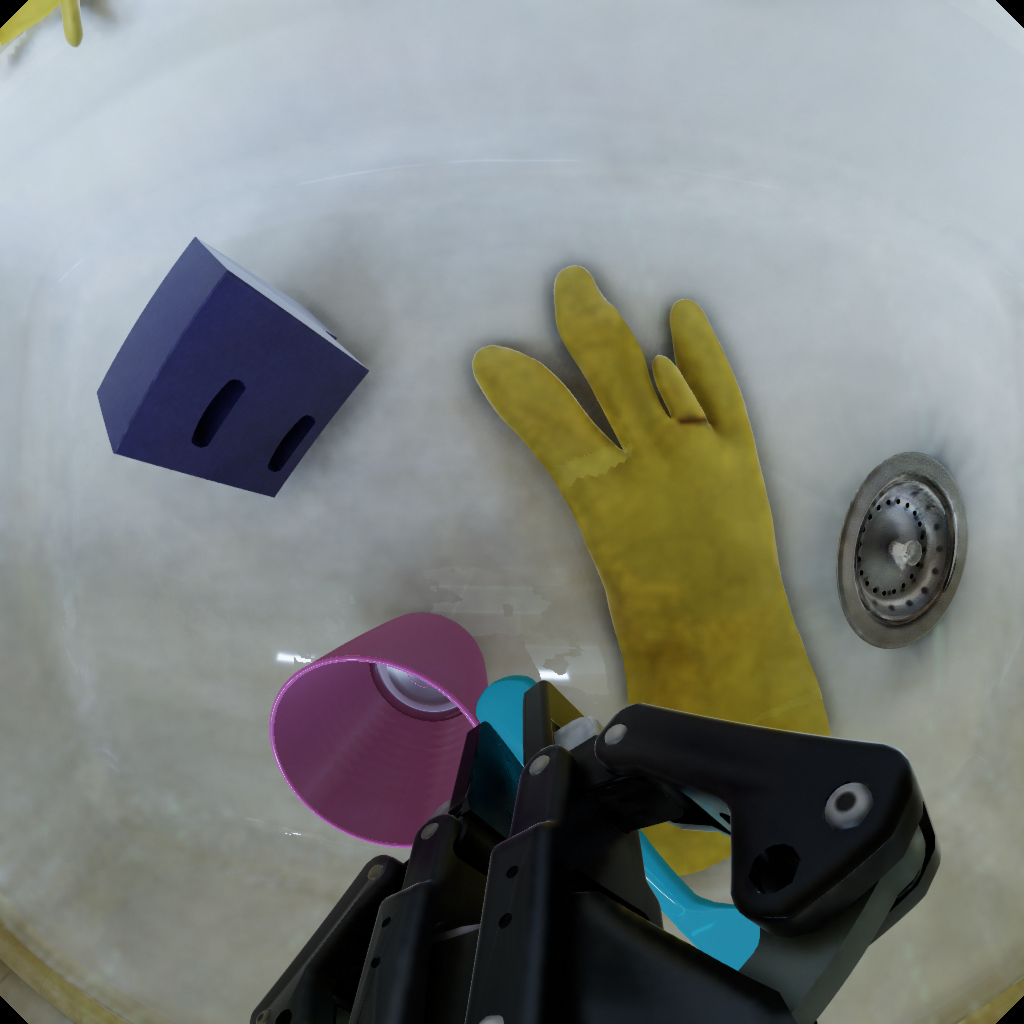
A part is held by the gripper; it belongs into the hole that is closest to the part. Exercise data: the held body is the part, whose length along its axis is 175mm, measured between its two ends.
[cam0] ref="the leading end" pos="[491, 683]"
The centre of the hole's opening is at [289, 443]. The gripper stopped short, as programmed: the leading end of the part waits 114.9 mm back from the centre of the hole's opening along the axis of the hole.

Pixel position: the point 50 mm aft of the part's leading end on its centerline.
[592, 809]
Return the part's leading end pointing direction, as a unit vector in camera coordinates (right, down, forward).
[-0.60, -0.75, 0.27]
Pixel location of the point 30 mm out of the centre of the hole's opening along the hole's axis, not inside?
[328, 491]
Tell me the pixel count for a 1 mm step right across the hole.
2.6
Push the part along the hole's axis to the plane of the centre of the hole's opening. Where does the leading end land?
[292, 455]
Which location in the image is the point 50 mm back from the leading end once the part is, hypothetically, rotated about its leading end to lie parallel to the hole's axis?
[610, 798]
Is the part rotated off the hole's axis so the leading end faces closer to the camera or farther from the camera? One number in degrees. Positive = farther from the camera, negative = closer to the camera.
-6
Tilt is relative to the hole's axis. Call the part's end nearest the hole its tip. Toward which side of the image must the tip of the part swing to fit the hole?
Left
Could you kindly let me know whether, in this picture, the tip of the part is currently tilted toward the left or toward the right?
The tip is tilted toward the right.
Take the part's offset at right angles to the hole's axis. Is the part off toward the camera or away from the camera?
away from the camera
